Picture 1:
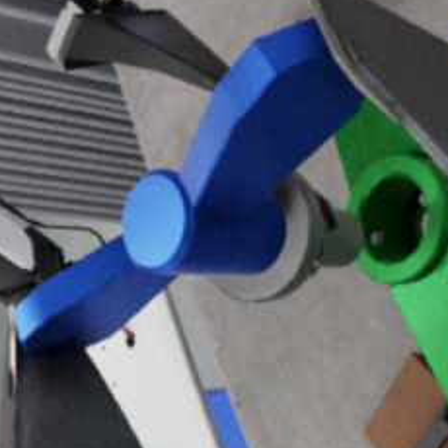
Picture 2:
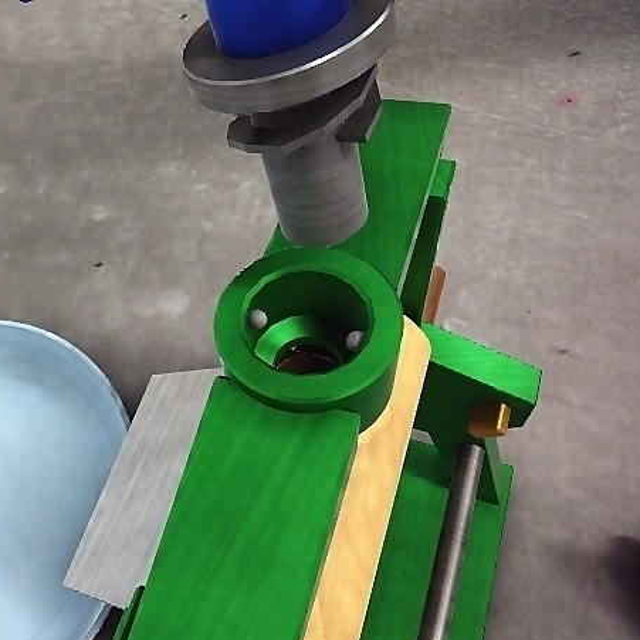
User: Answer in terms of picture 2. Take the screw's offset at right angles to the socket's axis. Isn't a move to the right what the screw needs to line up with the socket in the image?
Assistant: No
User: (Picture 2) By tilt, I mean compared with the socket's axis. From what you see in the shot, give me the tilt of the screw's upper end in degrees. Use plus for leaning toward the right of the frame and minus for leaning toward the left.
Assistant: -8°
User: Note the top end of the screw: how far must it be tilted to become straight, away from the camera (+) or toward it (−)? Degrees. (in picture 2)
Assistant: -12°
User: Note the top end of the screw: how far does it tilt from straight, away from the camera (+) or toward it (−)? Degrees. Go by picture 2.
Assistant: 12°
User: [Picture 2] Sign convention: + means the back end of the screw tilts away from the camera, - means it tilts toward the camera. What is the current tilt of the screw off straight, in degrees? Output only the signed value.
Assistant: +12
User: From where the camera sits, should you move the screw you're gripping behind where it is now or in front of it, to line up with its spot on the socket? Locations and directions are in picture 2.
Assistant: In front
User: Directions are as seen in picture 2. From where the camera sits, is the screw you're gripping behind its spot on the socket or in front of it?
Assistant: Behind
